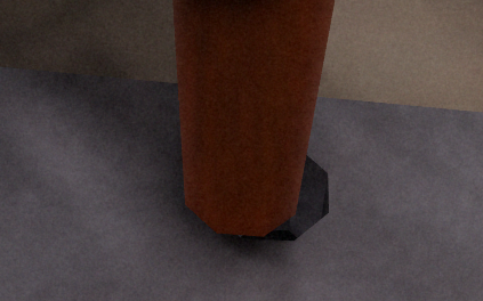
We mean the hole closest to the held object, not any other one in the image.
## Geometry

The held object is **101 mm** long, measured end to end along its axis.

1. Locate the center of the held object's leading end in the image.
[242, 194]
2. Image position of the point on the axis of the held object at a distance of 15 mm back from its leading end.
[247, 117]
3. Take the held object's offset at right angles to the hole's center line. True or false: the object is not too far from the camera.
True
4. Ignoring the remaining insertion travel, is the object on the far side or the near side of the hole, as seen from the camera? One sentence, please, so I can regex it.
It is on the near side.
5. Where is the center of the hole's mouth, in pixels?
[269, 189]
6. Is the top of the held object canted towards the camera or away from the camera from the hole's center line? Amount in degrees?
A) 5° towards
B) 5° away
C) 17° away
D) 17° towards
B
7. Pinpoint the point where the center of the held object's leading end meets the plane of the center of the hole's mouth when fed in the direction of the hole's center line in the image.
[243, 204]
